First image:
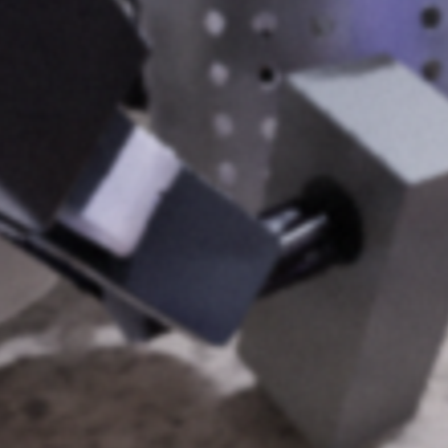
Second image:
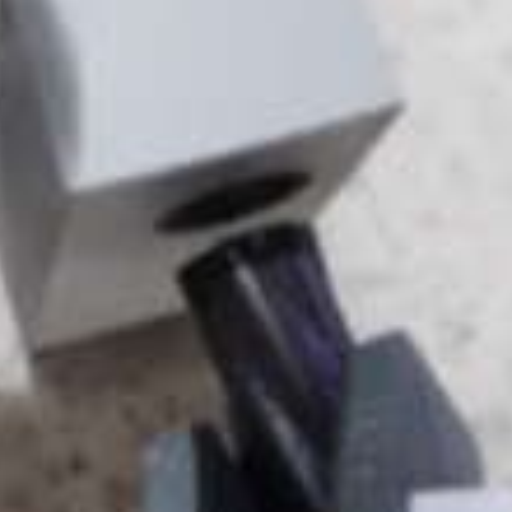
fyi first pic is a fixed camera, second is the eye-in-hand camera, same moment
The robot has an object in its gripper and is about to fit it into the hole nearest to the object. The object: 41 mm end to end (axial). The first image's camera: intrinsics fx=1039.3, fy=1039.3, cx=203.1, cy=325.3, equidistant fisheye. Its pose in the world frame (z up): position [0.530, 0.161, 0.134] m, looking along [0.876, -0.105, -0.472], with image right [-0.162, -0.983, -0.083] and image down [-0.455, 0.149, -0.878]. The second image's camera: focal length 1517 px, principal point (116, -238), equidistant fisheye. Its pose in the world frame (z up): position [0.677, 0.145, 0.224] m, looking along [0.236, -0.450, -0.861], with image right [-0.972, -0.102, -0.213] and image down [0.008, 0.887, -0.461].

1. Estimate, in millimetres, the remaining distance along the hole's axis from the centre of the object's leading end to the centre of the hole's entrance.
4 mm
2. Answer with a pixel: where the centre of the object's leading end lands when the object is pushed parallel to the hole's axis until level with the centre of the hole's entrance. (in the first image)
(329, 230)
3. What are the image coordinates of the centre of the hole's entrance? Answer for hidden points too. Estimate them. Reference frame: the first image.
(331, 221)
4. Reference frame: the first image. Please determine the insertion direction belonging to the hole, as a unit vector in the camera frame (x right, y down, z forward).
[0.84, -0.32, 0.44]
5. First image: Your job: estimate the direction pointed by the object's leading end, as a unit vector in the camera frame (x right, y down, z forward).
[0.84, -0.32, 0.44]
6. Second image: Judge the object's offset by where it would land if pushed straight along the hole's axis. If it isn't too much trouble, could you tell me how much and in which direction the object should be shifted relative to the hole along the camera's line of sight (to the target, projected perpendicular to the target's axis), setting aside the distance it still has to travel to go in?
2 mm toward the camera
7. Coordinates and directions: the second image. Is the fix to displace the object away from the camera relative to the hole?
No
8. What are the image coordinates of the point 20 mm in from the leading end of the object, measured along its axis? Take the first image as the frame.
(222, 267)
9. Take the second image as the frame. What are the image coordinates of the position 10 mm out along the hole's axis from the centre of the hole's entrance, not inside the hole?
(262, 285)
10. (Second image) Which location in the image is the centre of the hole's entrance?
(233, 203)
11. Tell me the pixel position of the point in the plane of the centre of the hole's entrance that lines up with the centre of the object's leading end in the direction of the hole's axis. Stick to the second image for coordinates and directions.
(230, 209)
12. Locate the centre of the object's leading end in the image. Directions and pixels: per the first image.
(311, 236)
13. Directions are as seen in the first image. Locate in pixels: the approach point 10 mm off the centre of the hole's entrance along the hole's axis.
(289, 235)
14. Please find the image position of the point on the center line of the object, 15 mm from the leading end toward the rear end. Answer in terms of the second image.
(285, 367)
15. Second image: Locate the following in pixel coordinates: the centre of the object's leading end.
(242, 244)
